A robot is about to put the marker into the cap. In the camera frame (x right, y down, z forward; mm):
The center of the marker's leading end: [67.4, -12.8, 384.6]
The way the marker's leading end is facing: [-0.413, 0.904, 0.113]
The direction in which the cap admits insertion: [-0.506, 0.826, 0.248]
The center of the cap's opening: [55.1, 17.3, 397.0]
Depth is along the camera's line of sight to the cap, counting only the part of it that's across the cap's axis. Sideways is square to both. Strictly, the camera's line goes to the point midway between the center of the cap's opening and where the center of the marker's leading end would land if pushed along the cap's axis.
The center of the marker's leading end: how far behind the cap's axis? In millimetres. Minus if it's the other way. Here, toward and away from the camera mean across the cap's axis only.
-4.8
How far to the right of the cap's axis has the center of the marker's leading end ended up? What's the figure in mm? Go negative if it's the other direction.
-4.7
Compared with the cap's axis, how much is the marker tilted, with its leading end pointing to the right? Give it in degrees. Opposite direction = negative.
8
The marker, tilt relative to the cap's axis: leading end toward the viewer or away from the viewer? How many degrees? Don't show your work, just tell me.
7 degrees toward
